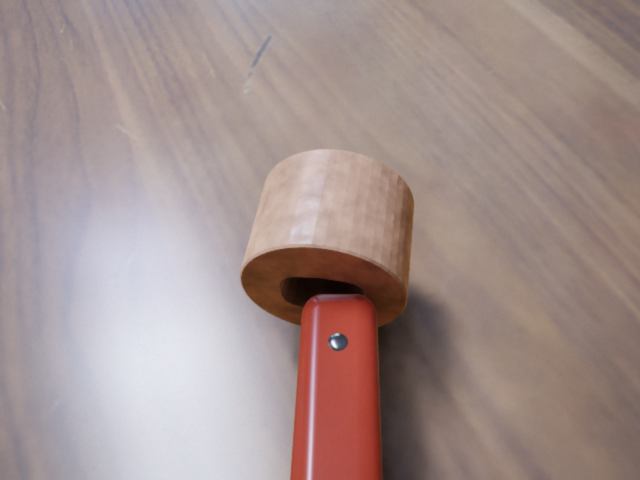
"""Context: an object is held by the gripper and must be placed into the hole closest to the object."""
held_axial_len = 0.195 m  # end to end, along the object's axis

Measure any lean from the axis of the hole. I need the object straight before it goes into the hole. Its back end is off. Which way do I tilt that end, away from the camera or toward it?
Away from the camera.

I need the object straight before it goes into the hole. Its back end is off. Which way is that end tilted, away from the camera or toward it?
Toward the camera.

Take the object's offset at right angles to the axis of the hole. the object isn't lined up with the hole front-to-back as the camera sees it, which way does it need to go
back, away from the camera
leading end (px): [339, 300]
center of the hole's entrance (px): [322, 294]
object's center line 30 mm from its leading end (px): [337, 427]
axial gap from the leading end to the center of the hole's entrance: 1 mm
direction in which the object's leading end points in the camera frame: [0.04, -0.77, 0.64]
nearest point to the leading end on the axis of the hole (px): [321, 299]

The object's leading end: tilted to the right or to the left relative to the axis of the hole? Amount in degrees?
left, 6°
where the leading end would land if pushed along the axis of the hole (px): [340, 295]
